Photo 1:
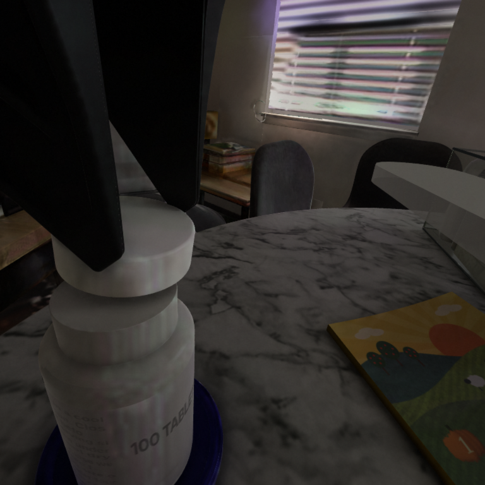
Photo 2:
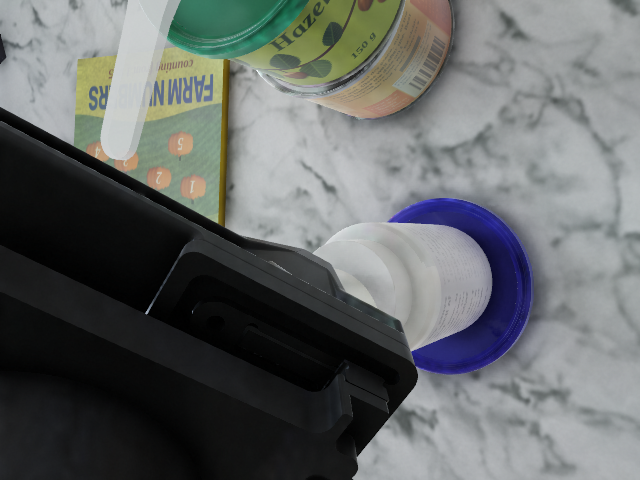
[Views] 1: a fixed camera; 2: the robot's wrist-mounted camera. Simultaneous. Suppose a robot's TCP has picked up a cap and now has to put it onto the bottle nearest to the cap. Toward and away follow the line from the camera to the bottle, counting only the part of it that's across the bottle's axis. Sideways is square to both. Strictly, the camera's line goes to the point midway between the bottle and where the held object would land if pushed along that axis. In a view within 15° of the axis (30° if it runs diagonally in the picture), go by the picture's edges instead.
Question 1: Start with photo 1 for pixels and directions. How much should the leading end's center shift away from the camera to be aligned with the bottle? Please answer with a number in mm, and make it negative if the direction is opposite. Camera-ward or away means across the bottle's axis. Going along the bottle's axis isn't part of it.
-12.6
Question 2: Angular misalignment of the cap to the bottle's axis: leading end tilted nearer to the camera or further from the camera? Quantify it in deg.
further, 6 degrees
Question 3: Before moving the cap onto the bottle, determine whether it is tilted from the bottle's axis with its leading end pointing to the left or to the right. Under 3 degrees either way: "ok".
left
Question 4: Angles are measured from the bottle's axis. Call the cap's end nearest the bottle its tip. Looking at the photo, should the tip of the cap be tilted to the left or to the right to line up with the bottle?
To the right.
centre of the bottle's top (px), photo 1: (117, 289)
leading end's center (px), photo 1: (128, 256)
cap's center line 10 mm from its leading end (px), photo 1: (128, 233)
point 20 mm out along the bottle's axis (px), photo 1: (110, 237)
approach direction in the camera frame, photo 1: [-0.08, 0.89, 0.45]
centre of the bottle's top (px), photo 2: (344, 296)
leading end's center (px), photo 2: (326, 333)
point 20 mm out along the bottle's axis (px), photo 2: (314, 301)
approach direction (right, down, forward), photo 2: [0.53, -0.01, 0.85]
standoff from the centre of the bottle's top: 5.4 mm
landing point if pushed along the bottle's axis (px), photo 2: (333, 331)
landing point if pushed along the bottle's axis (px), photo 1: (129, 268)
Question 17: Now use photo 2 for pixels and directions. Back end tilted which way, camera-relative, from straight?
Away from the camera.
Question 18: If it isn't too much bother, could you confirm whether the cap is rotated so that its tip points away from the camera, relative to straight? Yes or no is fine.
No
